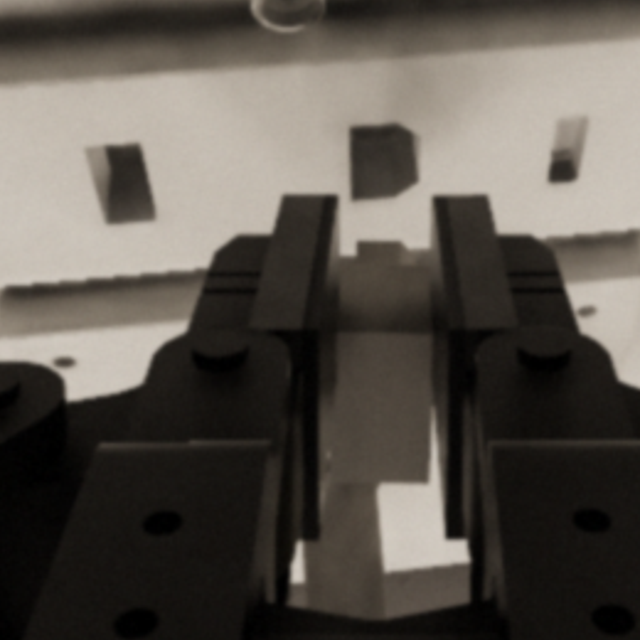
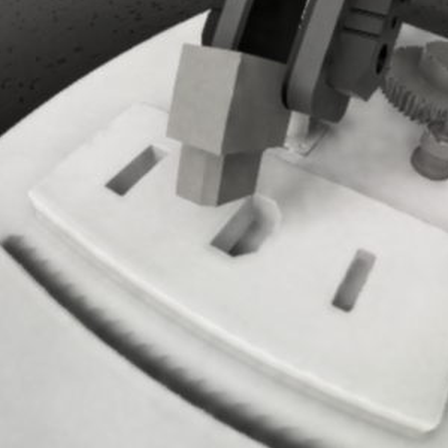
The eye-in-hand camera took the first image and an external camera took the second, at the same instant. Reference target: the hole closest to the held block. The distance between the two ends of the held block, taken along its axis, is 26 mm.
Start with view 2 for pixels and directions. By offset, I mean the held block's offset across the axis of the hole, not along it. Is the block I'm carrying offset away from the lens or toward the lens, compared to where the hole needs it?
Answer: It's offset toward the lens.
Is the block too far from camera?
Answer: No
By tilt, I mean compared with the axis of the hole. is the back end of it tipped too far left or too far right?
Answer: right
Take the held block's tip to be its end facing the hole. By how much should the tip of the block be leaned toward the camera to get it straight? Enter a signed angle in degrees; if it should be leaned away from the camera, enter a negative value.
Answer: -28°
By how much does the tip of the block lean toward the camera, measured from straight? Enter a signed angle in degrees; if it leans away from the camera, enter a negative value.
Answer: 28°
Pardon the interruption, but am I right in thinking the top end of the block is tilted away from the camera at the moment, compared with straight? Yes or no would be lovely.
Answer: Yes
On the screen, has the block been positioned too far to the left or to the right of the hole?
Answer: It has been positioned too far to the left.
